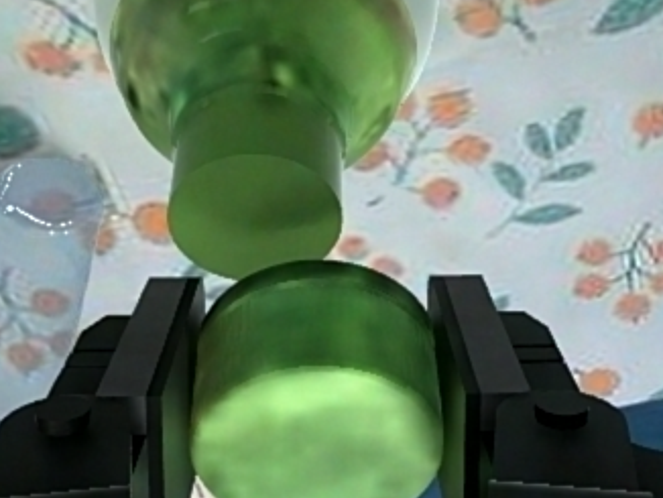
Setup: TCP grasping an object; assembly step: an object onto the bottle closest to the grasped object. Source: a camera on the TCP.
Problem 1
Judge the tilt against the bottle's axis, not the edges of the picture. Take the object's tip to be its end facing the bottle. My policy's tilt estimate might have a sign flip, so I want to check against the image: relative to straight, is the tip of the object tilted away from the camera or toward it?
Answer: The tip is tilted away from the camera.
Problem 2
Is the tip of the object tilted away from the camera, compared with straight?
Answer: Yes
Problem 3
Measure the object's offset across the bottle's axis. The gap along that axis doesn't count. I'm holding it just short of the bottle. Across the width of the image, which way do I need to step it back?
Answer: To the left.
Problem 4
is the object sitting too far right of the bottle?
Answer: yes
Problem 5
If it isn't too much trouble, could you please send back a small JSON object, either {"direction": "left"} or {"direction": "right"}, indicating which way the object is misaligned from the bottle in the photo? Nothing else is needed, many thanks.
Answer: {"direction": "right"}
